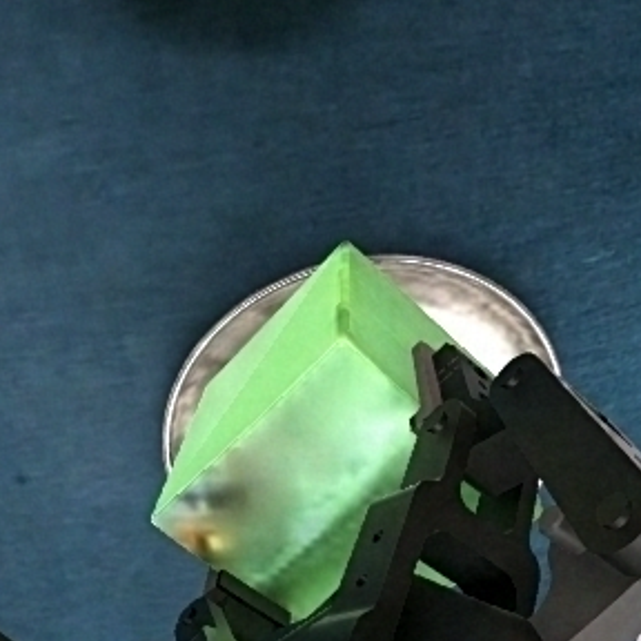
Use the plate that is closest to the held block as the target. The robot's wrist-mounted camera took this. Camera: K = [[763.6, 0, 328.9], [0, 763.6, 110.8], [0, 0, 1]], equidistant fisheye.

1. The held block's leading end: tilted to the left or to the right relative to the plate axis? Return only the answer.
right
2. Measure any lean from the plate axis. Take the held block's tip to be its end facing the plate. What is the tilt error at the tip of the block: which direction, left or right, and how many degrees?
Right, 8°
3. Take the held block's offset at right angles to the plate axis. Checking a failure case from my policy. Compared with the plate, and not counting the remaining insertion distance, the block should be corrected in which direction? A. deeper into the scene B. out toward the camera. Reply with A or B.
A
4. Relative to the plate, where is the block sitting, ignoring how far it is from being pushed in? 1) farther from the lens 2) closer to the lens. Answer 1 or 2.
2
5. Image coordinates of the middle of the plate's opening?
[372, 448]
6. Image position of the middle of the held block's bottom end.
[352, 385]
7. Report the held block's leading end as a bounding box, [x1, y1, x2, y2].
[197, 238, 507, 507]
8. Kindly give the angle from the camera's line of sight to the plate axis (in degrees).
35
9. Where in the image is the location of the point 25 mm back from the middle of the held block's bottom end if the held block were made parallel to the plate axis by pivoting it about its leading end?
[366, 427]
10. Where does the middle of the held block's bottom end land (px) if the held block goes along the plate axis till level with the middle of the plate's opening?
[349, 375]
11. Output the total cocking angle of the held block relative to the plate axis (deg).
8
